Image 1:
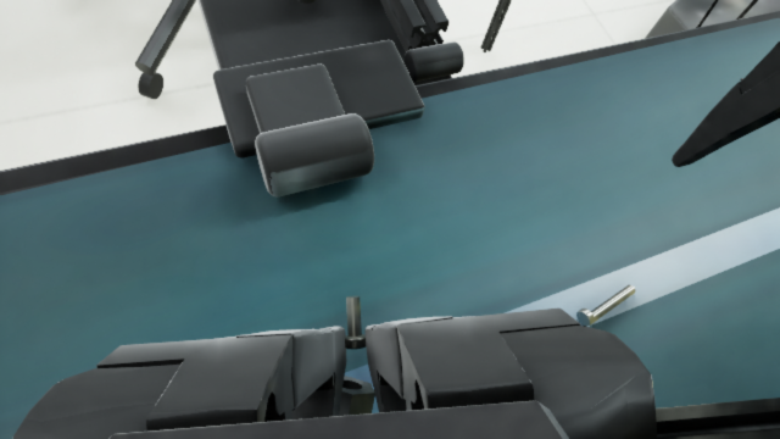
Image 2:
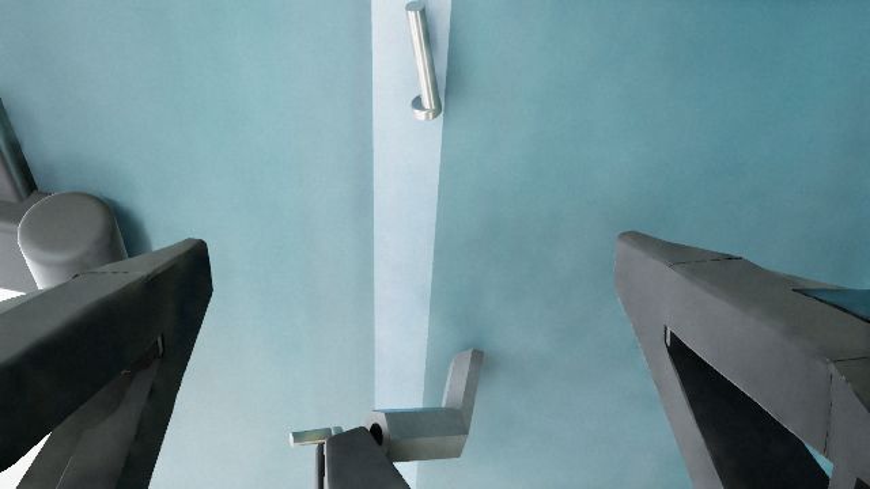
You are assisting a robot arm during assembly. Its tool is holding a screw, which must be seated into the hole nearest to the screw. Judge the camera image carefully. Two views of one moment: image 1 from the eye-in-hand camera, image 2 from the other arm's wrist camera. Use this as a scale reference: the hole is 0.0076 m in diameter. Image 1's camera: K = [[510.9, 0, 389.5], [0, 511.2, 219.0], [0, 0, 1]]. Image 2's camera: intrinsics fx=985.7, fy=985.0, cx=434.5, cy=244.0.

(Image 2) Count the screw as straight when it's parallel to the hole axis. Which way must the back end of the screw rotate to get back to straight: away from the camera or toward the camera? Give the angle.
Toward the camera, 14°
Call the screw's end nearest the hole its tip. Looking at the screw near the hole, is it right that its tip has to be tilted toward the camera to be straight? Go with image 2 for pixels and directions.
No
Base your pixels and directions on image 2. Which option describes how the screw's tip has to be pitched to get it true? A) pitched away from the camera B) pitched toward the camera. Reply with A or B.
A
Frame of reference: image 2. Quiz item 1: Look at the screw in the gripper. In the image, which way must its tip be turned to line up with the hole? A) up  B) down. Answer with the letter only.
B
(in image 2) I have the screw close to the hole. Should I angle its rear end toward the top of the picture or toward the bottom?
Top
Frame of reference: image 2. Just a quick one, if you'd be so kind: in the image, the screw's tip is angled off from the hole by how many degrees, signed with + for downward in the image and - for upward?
-4°
